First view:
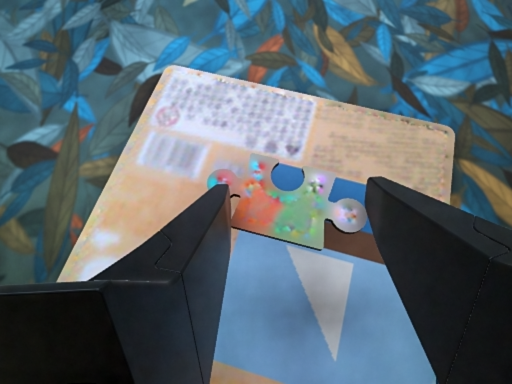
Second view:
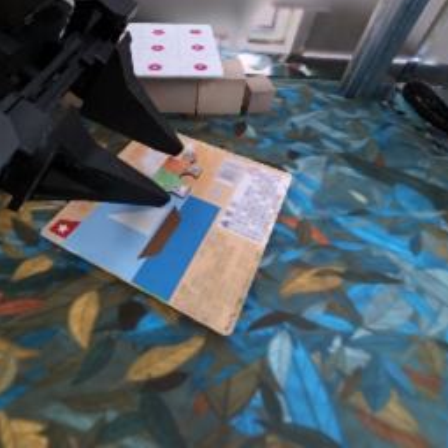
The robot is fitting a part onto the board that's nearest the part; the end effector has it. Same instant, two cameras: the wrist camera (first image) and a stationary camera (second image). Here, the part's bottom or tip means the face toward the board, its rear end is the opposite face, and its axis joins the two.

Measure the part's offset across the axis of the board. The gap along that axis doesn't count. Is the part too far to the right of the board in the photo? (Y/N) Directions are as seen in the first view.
Y
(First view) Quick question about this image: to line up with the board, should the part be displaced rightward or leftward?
It should be displaced leftward.
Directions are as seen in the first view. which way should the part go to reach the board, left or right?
left
